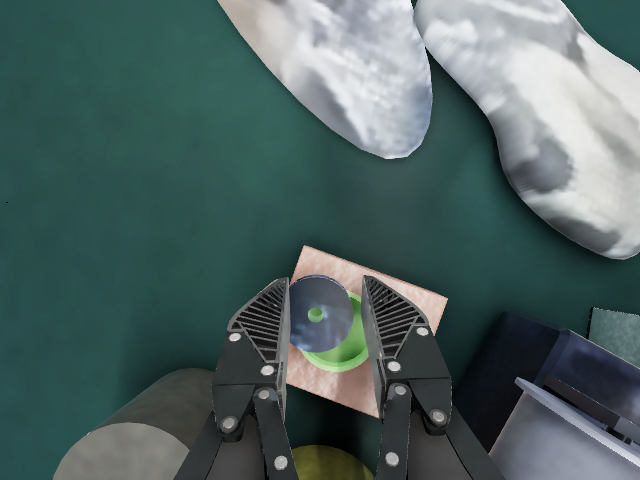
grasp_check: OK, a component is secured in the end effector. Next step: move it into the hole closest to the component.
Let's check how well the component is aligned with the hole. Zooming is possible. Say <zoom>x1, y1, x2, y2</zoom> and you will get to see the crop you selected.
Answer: <zoom>230, 220, 430, 420</zoom>
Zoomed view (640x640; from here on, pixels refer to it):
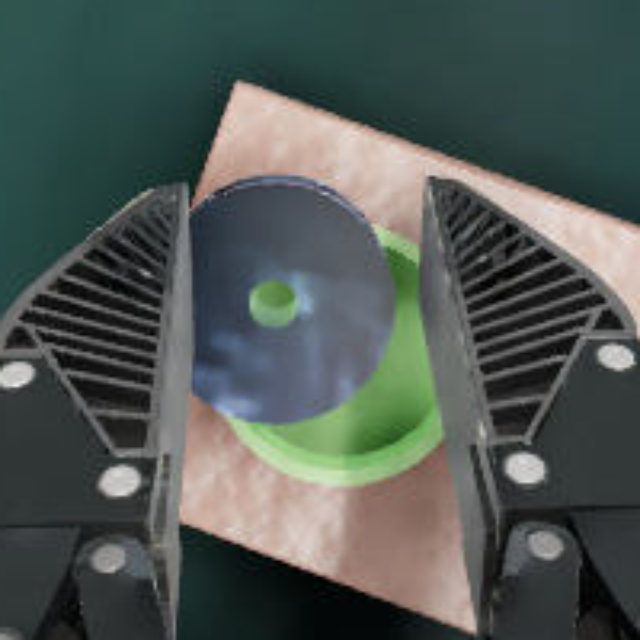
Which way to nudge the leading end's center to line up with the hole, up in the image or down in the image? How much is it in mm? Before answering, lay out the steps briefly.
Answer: Leading end at x=276, y=286, hole at x=340, y=353
Gap along the axis ≈ 8.4 mm
Pushed straight in, it lands at x=278, y=278
Its miss has a component of 74.0 px up in the image
Scale that way ≈ 5.42 px/mm
Offset = 74.0 / 5.42 = 13.7 mm
Answer: down, 13.7 mm
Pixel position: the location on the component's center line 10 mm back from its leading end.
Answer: x=274, y=298
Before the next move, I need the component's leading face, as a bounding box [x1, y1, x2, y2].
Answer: [163, 173, 389, 399]
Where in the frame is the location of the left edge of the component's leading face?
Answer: x=162, y=286
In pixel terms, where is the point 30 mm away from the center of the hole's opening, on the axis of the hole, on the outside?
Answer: x=341, y=395
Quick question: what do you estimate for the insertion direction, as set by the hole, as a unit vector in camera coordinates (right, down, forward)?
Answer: [0.04, 0.02, 1.00]
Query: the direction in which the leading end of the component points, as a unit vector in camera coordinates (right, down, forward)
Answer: [0.02, -0.02, 1.00]
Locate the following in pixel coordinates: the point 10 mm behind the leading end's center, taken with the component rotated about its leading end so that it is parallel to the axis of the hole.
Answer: x=273, y=296
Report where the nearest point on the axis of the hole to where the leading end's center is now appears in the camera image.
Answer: x=340, y=363
